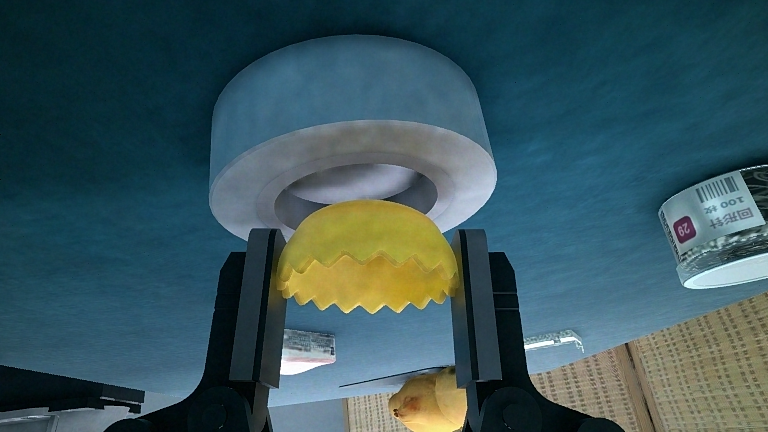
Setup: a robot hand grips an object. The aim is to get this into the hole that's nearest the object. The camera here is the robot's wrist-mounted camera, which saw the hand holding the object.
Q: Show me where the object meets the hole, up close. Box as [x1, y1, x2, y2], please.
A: [210, 110, 510, 410]
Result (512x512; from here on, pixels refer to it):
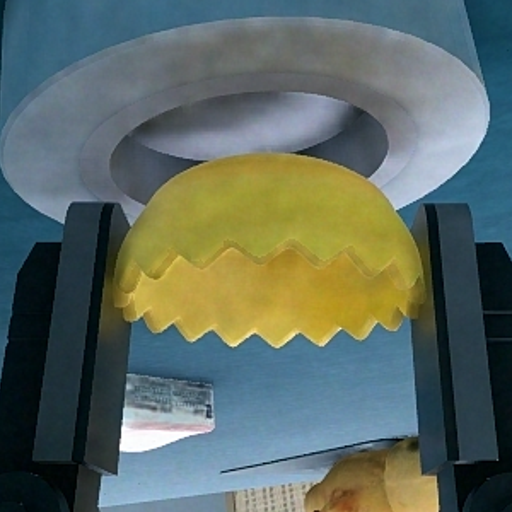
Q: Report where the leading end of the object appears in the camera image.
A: (271, 188)
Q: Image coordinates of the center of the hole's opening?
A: (251, 164)
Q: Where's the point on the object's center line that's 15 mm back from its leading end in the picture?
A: (270, 277)
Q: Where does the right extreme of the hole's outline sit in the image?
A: (389, 149)
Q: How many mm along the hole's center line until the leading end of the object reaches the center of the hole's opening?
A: 5.9 mm
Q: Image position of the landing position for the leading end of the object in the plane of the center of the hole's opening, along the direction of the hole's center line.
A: (267, 156)
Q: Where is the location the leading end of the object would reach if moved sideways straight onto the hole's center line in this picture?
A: (254, 196)
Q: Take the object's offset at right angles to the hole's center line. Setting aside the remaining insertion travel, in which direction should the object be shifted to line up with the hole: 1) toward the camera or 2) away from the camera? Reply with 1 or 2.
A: 2
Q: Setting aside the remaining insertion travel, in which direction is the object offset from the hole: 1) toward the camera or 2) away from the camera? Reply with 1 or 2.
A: 1
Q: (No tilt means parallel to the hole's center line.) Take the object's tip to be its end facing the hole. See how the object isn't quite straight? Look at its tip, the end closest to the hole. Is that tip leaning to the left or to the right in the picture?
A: Right
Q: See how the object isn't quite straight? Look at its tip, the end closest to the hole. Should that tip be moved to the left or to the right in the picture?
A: Left
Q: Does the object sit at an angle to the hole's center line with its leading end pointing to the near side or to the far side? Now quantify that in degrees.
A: 0°
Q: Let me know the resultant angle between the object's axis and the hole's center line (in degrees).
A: 7
